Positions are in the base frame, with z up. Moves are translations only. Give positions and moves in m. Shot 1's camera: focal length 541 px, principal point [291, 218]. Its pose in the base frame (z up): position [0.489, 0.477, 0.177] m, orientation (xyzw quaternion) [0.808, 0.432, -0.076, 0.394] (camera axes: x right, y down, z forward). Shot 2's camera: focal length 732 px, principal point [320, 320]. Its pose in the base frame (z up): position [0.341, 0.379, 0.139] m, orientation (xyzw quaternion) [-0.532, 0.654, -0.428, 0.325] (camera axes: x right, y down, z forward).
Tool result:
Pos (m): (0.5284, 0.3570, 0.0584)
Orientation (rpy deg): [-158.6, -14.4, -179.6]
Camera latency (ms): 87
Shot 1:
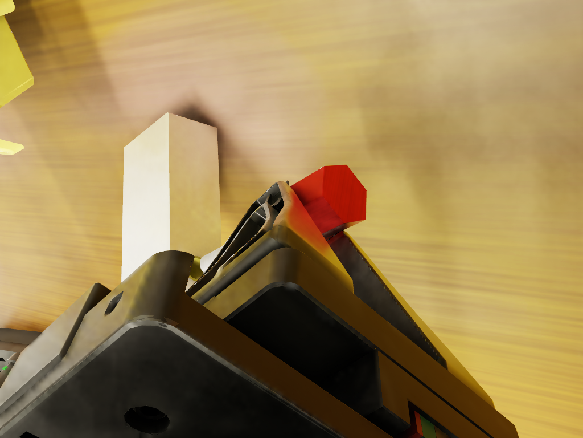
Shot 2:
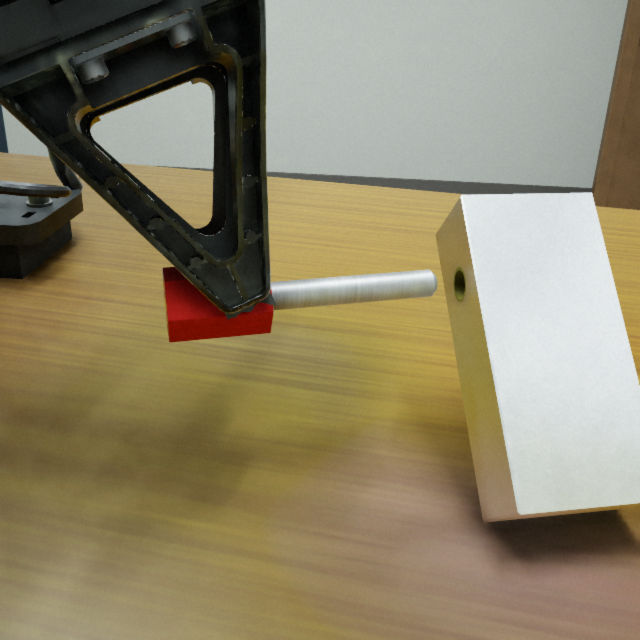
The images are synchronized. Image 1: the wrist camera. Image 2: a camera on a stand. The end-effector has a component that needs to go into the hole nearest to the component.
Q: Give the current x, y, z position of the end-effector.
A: (0.5284, 0.3570, 0.0584)

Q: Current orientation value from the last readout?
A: [-158.6, -14.4, -179.6]

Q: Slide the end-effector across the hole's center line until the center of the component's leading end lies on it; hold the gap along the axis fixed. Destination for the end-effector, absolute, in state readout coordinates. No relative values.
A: (0.5281, 0.3570, 0.0576)
